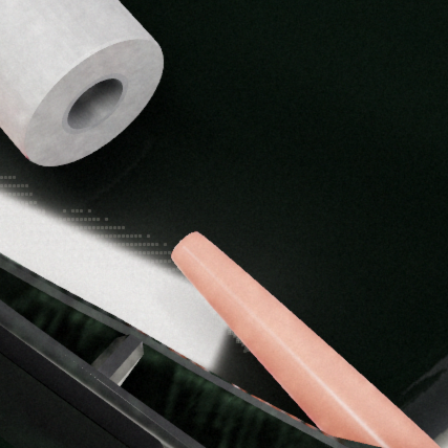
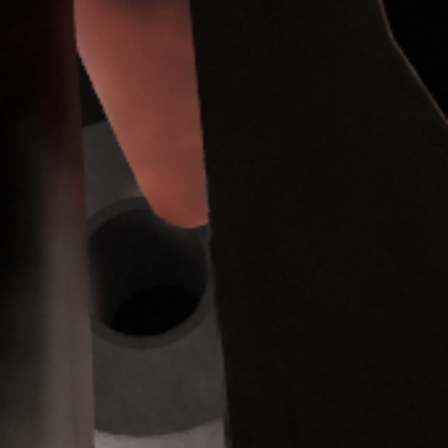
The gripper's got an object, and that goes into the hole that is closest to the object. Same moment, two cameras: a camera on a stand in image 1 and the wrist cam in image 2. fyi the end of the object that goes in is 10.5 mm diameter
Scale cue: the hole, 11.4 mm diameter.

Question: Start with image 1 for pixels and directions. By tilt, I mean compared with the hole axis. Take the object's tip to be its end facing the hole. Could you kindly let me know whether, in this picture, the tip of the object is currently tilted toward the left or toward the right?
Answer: The tip is tilted toward the left.
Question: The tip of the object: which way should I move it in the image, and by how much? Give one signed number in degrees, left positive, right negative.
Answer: -4°
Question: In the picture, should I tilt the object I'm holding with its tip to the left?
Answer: No
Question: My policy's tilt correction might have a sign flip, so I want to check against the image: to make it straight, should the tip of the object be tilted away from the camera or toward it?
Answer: The tip should be tilted away from the camera.
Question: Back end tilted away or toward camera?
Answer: away
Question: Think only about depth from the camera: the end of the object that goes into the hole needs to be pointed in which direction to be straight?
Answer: Away from the camera
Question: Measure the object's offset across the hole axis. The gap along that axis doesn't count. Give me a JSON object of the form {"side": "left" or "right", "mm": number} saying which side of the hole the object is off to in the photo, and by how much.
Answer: {"side": "left", "mm": 4.3}
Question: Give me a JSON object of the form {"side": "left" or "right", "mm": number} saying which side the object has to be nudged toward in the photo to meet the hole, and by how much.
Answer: {"side": "right", "mm": 4.3}
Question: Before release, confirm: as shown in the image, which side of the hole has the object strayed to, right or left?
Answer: Left
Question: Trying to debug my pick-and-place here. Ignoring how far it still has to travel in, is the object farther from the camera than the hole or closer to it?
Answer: Farther
